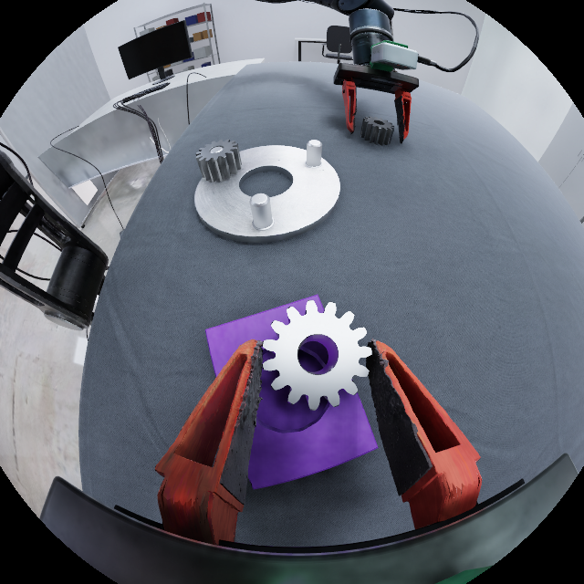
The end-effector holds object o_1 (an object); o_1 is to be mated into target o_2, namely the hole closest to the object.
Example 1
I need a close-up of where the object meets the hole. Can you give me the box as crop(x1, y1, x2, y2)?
crop(220, 250, 460, 490)
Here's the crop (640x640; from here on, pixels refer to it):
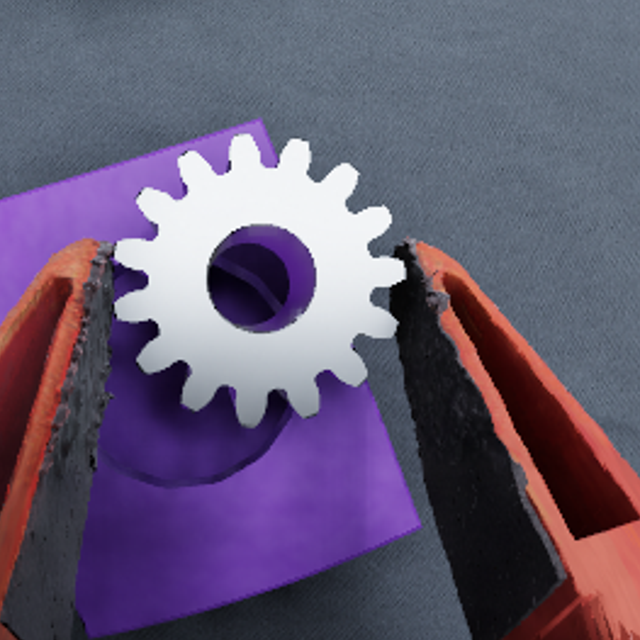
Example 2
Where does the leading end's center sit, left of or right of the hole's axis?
right
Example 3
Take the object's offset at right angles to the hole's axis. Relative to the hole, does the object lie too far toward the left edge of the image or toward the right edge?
It lies too far toward the right edge.
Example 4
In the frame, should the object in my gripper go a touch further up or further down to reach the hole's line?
down
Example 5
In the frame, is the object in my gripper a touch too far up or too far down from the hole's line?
up
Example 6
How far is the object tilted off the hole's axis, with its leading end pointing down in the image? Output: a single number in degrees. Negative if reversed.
-8
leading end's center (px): [247, 284]
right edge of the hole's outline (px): [301, 365]
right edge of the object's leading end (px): [363, 280]
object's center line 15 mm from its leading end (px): [255, 281]
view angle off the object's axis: 5°
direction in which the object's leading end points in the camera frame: [0.01, 0.30, 0.95]
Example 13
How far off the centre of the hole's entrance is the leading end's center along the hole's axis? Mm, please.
Unclear when looking along the axis: about 3 to 16 mm. A look from the side would help.
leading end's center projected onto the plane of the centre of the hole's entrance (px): [245, 289]
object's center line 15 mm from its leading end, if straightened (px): [254, 268]
